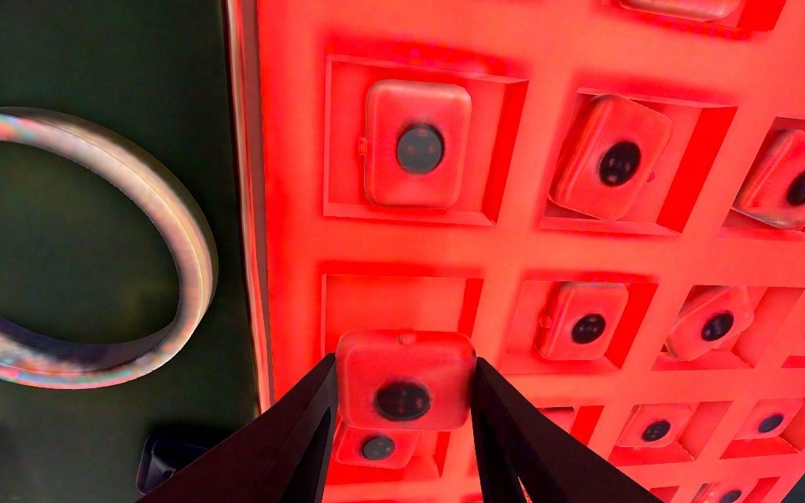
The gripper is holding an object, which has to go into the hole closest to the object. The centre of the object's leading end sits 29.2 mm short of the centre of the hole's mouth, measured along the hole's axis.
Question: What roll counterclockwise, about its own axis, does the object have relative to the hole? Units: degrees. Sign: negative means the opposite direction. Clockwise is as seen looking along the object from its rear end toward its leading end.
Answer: +5
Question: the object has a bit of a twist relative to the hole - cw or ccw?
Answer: ccw
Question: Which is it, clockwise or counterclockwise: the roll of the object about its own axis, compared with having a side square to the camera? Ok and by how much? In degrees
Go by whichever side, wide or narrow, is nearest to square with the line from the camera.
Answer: 1° clockwise
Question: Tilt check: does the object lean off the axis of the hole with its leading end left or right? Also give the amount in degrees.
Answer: 9° right
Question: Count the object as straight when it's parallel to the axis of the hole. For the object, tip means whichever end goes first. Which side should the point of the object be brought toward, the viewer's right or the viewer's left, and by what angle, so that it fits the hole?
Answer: The viewer's left, 9°
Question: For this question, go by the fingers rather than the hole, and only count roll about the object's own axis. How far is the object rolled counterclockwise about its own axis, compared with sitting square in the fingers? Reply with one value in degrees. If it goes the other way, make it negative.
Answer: 0
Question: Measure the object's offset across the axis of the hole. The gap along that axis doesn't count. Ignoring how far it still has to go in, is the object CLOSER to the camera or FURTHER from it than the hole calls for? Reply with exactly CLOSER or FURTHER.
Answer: CLOSER
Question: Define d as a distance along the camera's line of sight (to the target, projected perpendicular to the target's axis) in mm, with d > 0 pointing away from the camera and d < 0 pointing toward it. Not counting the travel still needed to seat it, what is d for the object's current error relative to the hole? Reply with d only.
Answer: -5.5
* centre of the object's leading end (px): (404, 372)
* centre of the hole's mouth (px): (399, 329)
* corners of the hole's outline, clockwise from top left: (321, 273), (484, 278), (463, 374), (319, 377)
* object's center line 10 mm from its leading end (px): (404, 397)
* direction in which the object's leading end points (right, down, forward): [0.02, -0.41, 0.91]
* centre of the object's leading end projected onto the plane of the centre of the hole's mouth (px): (394, 318)
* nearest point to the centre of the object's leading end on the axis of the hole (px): (411, 384)
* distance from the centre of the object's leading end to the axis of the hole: 0.56 cm
